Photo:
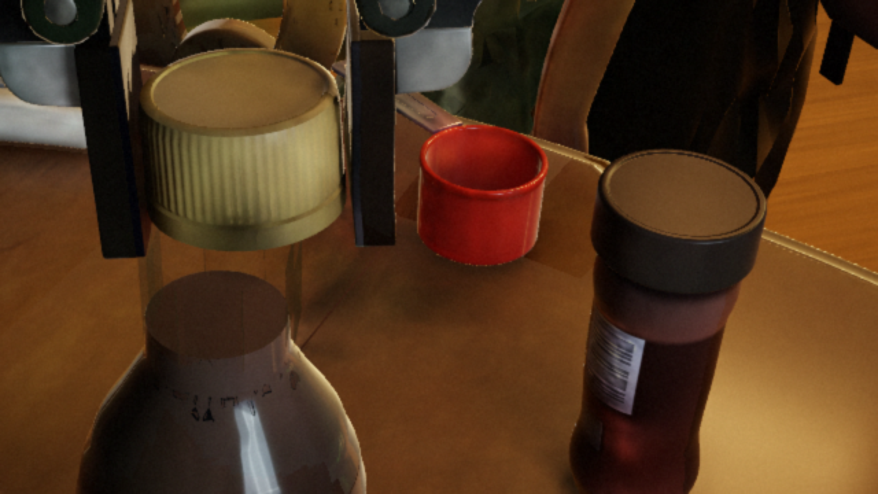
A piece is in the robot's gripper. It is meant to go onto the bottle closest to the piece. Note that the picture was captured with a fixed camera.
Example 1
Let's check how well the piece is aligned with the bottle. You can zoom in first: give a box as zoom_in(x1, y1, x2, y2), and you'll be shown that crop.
zoom_in(60, 0, 480, 420)
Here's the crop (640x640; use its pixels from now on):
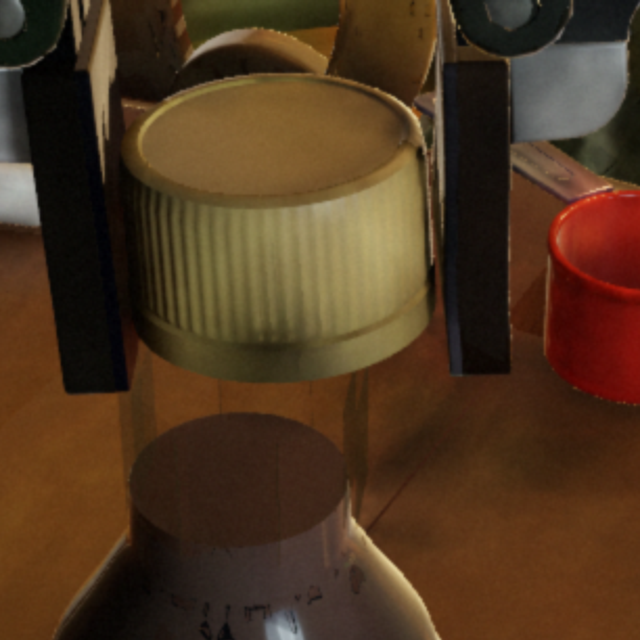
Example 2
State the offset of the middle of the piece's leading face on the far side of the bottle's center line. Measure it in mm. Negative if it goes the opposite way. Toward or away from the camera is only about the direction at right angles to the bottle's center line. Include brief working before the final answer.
Leading end at (284, 302), bottle at (244, 374)
Gap along the axis ≈ 8.3 mm
Pushed straight on, it lands at (285, 364)
Its miss has a component of 9.2 px farther from the camera
Scale that way ≈ 5.25 px/mm
Offset = 9.2 / 5.25 = 1.8 mm
Answer: 1.8
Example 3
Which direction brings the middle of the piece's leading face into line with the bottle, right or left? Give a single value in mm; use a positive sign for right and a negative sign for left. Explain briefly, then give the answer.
Leading end at (284, 302), bottle at (244, 374)
Gap along the axis ≈ 8.3 mm
Pushed straight on, it lands at (285, 364)
Its miss has a component of 41.9 px right
Scale that way ≈ 9.1 px/mm
Offset = 41.9 / 9.1 = 4.6 mm
Answer: -4.6
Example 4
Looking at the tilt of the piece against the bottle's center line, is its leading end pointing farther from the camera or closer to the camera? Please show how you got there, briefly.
Leading end at (284, 302)
20 mm back along its center line: (273, 137)
If it were straight, that would be at (282, 142)
The difference has a component of 6.4 px farther from the camera
At about 4.81 px/mm, that's 6.4 / 4.81 = 1.3 mm
Its top leans asin(1.3 / 20) = 4° that way, so its leading end points closer to the camera
Answer: closer
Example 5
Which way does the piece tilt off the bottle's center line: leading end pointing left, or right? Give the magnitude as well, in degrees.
3° right
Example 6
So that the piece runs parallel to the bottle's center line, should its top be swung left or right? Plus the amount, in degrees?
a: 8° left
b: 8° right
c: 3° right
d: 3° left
c
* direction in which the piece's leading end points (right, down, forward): [-0.01, 0.85, 0.53]
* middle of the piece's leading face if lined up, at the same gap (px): (242, 311)
